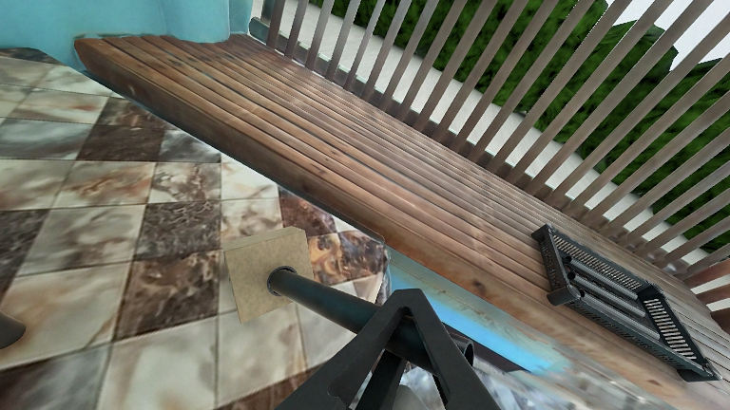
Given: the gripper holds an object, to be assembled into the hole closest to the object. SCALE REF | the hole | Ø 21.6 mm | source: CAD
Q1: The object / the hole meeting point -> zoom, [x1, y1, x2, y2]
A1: [240, 240, 340, 340]
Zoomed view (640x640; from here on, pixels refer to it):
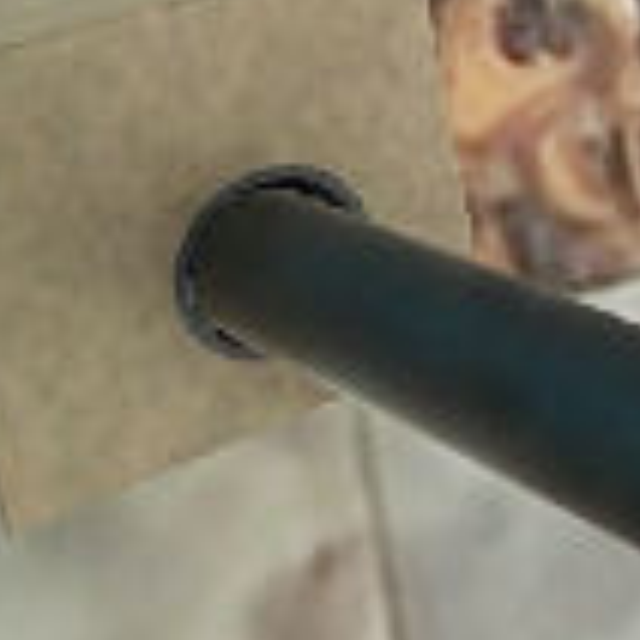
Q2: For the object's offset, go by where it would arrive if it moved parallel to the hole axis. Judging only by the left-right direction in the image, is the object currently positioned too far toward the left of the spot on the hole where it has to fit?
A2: Yes
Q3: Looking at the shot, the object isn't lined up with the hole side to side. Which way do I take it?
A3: Right
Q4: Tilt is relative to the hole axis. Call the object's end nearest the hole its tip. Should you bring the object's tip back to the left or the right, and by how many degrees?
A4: The right, 16.2°
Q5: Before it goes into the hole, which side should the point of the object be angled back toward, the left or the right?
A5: It should be angled back toward the right.
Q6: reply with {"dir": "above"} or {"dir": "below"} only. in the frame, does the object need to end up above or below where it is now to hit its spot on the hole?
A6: {"dir": "below"}
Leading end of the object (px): (258, 259)
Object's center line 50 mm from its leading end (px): (510, 373)
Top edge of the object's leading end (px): (258, 188)
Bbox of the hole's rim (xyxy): [187, 177, 361, 349]
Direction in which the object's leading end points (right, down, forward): [-0.76, -0.02, 0.65]
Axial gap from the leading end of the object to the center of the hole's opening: 5.2 mm
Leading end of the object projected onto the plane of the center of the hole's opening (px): (248, 247)
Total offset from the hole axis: 4.4 mm
